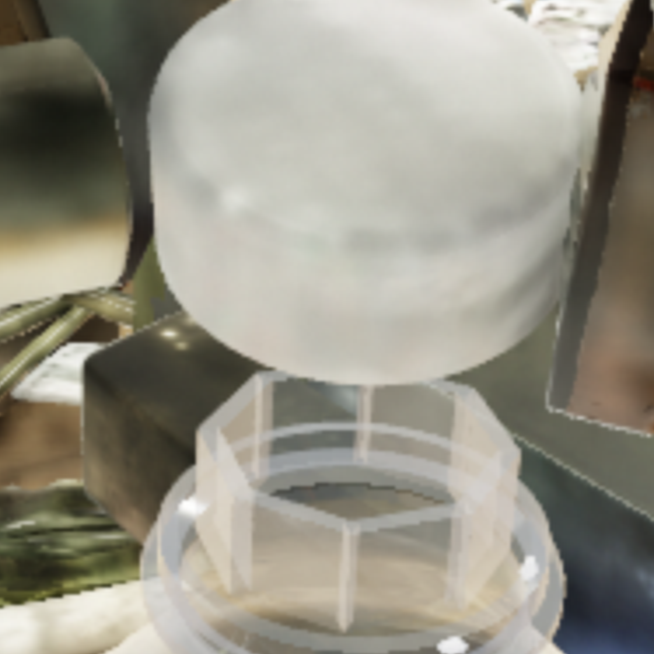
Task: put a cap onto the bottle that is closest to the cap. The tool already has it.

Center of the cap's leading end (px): [367, 228]
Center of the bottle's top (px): [360, 441]
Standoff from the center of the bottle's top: 17.7 mm
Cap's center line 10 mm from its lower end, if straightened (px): [376, 82]
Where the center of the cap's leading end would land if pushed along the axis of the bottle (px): [351, 464]
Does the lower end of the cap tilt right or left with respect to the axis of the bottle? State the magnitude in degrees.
Left, 1°
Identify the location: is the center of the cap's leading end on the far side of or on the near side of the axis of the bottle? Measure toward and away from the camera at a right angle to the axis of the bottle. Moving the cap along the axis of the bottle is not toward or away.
Near side
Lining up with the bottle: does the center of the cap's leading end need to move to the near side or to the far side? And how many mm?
Far side, 2.9 mm
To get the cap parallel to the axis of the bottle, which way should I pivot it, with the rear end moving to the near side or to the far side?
Far side
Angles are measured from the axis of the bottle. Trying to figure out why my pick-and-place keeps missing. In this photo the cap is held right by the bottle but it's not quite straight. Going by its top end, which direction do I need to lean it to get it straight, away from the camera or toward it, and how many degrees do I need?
Away from the camera, 16°
